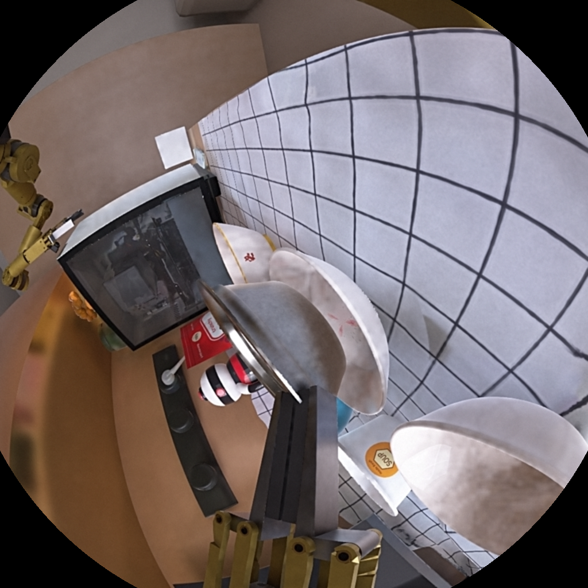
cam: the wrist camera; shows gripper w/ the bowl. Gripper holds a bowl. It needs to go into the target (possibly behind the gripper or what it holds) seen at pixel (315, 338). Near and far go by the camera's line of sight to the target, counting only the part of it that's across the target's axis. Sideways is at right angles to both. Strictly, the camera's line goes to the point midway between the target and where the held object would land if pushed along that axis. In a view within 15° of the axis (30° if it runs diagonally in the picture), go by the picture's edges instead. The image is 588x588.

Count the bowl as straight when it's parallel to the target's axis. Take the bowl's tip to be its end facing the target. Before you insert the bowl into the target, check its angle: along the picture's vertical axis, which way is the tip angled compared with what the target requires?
Up
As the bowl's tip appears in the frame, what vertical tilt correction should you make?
Tip tilted down
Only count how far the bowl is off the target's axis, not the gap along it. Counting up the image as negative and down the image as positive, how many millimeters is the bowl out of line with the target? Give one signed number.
-12.8 mm
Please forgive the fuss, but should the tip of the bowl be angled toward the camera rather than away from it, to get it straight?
Yes
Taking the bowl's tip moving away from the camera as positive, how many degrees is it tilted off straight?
4°
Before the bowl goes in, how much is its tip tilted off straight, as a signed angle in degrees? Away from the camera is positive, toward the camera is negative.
+4°
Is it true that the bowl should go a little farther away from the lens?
Yes
